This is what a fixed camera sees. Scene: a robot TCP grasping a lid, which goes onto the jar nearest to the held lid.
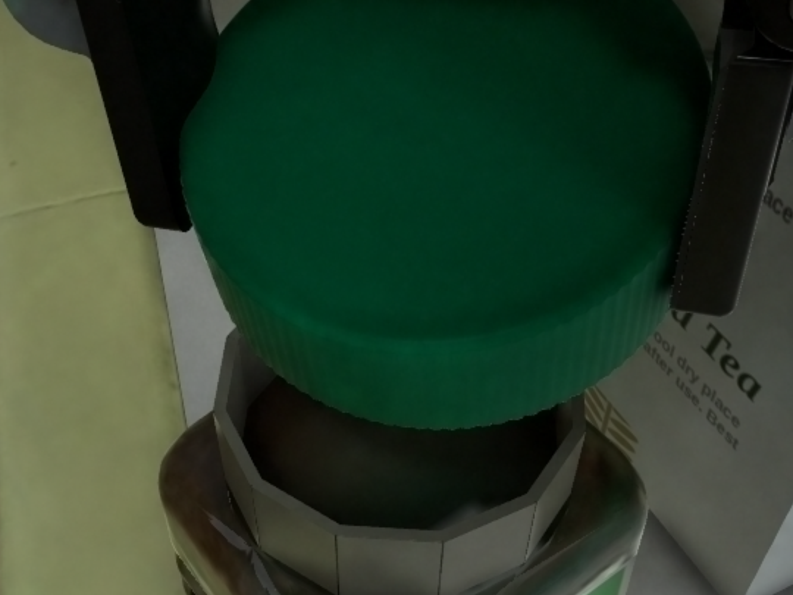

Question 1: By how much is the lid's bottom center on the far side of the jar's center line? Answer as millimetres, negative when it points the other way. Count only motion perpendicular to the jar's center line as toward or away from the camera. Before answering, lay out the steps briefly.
Bottom at [445, 207], jar at [398, 382]
Gap along the axis ≈ 35.0 mm
Pushed straight on, it lands at [434, 366]
Its miss has a component of 17.1 px away from the camera
Scale that way ≈ 4.88 px/mm
Offset = 17.1 / 4.88 = 3.5 mm
So: 3.5
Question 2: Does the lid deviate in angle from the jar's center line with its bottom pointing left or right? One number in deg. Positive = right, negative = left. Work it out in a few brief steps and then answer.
Bottom at [445, 207]
20 mm back along its center line: [434, 116]
If it were straight, that would be at [453, 89]
The difference has a component of 17.5 px left
At about 8.16 px/mm, that's 17.5 / 8.16 = 2.1 mm
Its tail end leans asin(2.1 / 20) = 6° that way, so its bottom points right
So: 6
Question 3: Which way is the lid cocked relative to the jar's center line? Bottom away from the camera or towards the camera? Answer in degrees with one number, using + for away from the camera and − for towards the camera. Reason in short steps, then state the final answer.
If it were straight, the lid would be seen about 47° from end-on
It's seen about 34° from end-on
Its tail end leans 47 - 34 = 13° towards the camera, so its bottom points away from the camera
So: 13
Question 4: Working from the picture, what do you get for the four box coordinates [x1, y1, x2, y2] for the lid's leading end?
[211, 19, 698, 431]
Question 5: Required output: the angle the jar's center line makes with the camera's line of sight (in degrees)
38 degrees
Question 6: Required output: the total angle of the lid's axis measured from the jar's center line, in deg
14 degrees
